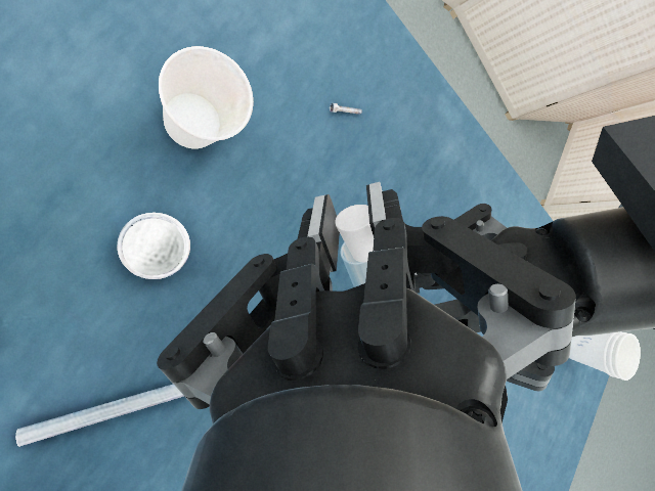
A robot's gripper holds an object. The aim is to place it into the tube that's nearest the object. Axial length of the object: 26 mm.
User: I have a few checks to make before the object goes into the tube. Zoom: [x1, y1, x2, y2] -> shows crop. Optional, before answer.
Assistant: [310, 210, 420, 320]
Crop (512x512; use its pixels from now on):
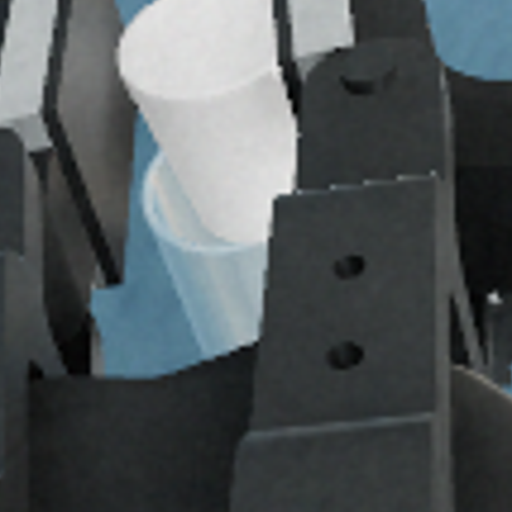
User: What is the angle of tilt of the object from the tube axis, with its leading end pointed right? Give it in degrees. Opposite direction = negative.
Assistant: 0
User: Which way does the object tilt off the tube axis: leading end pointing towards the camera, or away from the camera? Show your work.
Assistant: If it were straight, the object would be seen about 38° from end-on
It's seen about 47° from end-on
Its rear end leans 47 - 38 = 9° away from the camera, so its leading end points towards the camera
Answer: towards
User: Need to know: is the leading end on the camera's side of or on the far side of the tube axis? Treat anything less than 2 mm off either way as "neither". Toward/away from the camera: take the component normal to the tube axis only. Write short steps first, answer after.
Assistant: Leading end at (263, 200), tube at (224, 180)
Gap along the axis ≈ 4.0 mm
Pushed straight in, it lands at (269, 220)
Its miss has a component of 52.2 px towards the camera
Scale that way ≈ 6.45 px/mm
Offset = 52.2 / 6.45 = 8.1 mm
Answer: camera's side
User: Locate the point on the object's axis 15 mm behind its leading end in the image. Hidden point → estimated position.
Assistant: (232, 108)
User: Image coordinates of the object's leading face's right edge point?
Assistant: (325, 180)
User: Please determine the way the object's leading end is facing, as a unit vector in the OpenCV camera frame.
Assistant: [0.29, 0.71, 0.64]
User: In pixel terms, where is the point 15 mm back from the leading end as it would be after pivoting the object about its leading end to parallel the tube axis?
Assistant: (237, 122)
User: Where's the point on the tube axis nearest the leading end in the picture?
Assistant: (217, 160)
